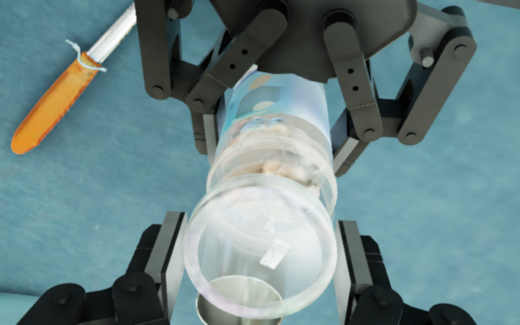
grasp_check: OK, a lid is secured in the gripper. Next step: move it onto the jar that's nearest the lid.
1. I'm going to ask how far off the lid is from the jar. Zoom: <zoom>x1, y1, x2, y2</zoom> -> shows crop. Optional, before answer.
<zoom>160, 65, 420, 325</zoom>
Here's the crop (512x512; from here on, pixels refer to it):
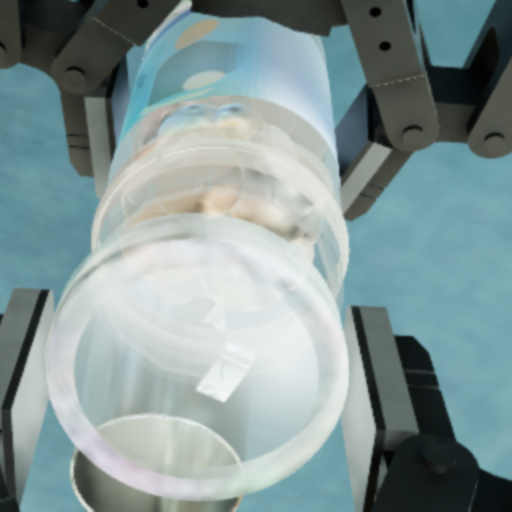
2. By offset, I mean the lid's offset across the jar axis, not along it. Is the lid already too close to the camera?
No
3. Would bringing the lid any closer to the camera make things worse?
No
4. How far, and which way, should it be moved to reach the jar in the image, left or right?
2.0 mm right
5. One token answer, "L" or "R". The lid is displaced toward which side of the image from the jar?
L
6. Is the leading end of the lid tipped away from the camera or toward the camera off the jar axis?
Away
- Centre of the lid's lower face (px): (197, 347)
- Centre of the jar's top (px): (212, 290)
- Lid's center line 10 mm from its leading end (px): (195, 374)
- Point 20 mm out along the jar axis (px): (207, 355)
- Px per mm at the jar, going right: 4.9
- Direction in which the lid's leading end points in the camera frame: [0.04, -0.36, 0.93]
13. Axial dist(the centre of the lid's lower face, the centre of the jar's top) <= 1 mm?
No
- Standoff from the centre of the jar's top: 14.3 mm
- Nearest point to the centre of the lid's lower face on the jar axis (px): (208, 336)
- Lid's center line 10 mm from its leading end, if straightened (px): (194, 382)
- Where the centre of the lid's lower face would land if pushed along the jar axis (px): (201, 301)
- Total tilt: 10°
